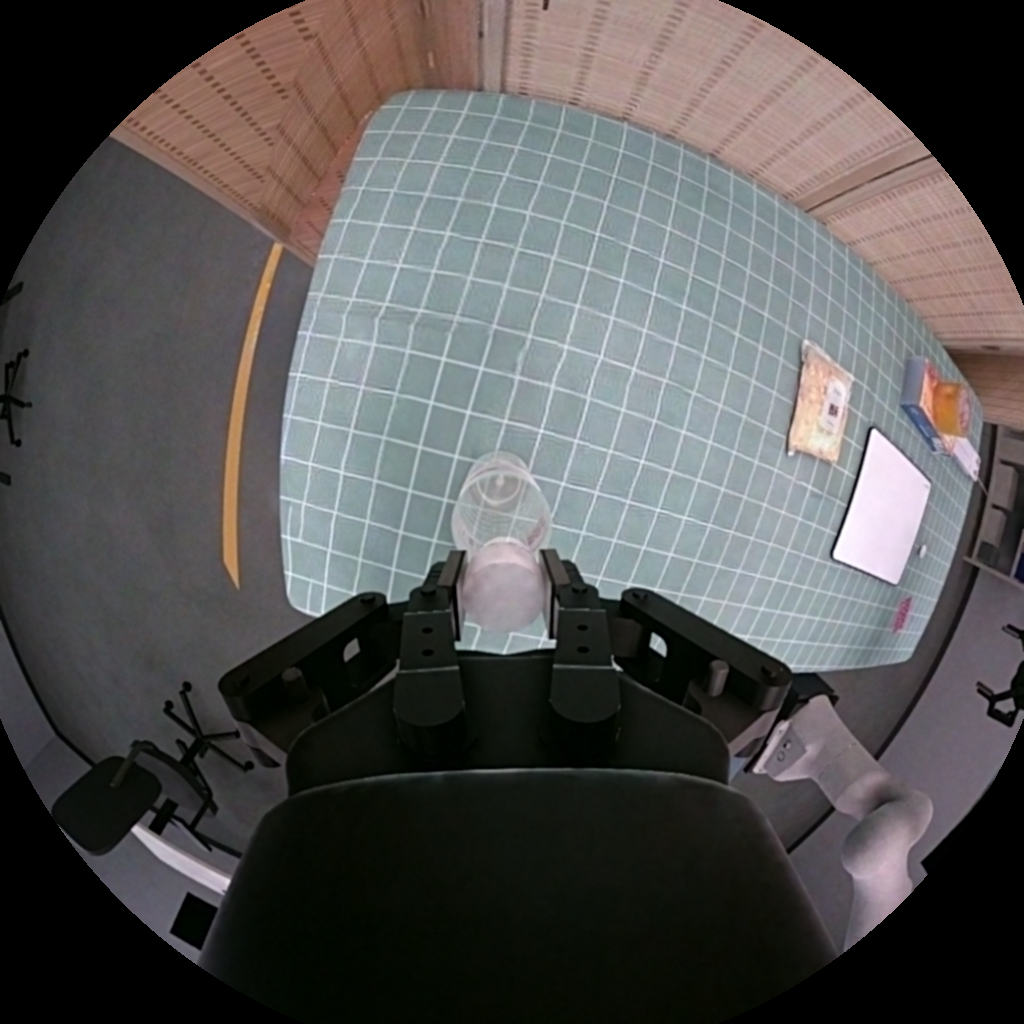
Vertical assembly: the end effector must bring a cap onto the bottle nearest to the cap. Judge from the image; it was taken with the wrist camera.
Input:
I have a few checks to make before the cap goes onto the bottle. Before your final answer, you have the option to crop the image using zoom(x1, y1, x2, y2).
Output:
zoom(400, 470, 570, 640)
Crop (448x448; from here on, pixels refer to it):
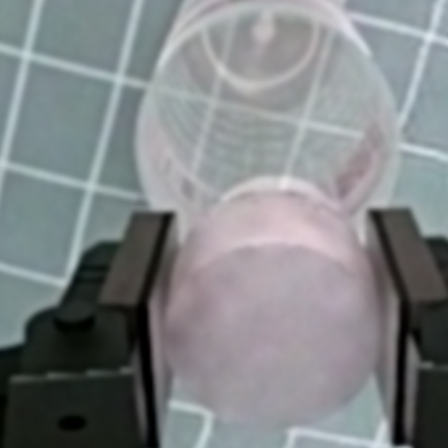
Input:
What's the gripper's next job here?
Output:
Shift the cap 0.8 mm right and 5.0 mm farther from the camera. Then slide it straight on.
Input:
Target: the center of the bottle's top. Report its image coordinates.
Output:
[274, 241]
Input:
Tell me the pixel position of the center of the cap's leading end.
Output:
[272, 279]
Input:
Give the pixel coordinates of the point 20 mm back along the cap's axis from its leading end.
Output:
[273, 339]
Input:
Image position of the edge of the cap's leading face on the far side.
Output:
[277, 363]
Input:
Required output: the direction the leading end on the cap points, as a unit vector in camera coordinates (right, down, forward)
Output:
[-0.03, -0.26, 0.96]
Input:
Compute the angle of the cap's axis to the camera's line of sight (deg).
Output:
25°
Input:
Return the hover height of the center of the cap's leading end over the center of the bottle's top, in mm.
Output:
27.4 mm
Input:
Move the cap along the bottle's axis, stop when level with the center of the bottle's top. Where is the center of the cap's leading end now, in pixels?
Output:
[268, 217]
